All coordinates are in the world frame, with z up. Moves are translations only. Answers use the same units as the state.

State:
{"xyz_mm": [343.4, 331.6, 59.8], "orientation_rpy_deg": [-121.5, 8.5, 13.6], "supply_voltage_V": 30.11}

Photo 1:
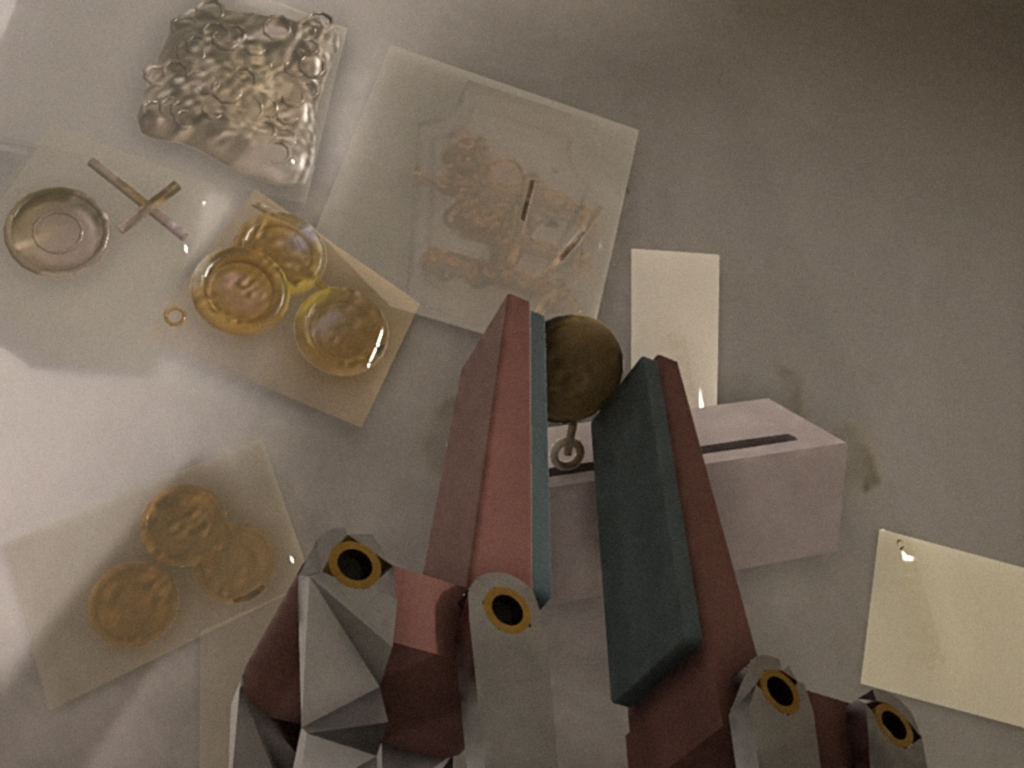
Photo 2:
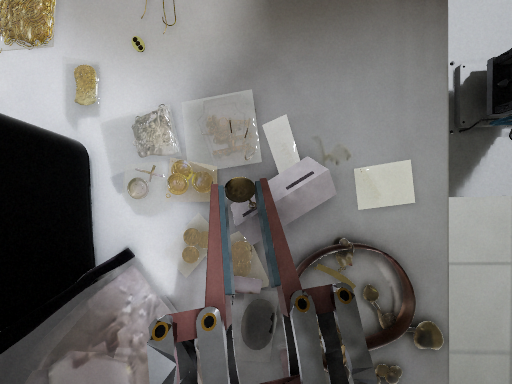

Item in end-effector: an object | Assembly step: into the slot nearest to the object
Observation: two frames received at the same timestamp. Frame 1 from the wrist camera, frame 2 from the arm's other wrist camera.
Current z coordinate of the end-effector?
59.8 mm

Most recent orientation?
[-121.5, 8.5, 13.6]
